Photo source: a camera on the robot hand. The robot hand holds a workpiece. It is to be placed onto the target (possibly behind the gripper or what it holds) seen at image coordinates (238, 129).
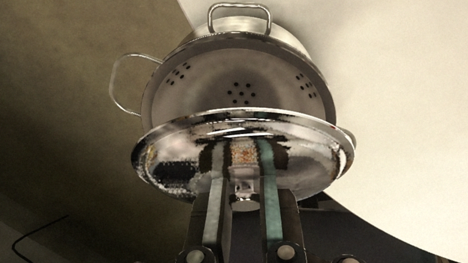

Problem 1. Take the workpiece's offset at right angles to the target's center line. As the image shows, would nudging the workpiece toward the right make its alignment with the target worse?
Yes

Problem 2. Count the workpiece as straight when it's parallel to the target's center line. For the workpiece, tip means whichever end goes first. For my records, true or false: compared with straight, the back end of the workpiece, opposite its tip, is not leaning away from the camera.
False

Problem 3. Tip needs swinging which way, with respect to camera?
Away from the camera.

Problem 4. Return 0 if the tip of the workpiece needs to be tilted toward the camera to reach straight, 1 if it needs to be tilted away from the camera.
1

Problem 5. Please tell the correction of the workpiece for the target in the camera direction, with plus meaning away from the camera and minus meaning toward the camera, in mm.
+1.9 mm

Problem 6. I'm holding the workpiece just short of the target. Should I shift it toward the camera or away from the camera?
I should shift it away from the camera.

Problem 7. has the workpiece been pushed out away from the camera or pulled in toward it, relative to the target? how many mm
pulled in toward the camera, 1.9 mm

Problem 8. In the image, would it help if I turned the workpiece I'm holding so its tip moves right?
Yes
